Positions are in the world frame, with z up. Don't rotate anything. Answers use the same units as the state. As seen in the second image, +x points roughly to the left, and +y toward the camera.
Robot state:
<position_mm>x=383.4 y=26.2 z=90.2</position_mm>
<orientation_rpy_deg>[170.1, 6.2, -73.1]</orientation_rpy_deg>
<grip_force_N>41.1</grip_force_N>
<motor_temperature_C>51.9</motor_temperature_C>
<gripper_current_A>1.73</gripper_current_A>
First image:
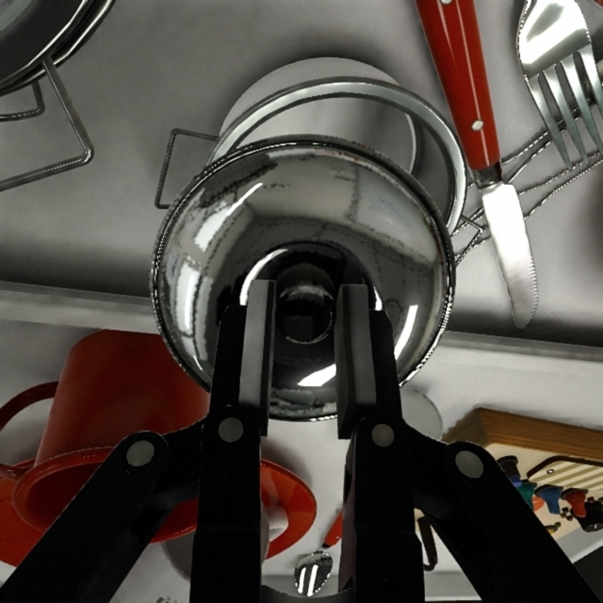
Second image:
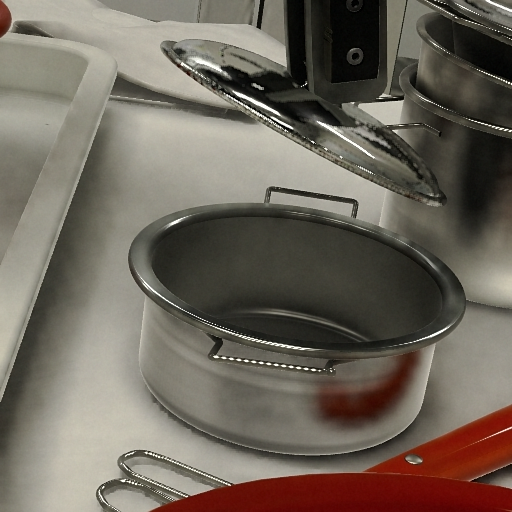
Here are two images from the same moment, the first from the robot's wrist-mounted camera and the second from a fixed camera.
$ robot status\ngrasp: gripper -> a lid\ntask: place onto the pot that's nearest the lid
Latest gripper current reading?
1.73 A
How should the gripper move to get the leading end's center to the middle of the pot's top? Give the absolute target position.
x=377.8 y=40.3 z=51.7
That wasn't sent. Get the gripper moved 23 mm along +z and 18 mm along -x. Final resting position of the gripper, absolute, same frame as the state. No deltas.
x=365.4 y=26.2 z=113.2
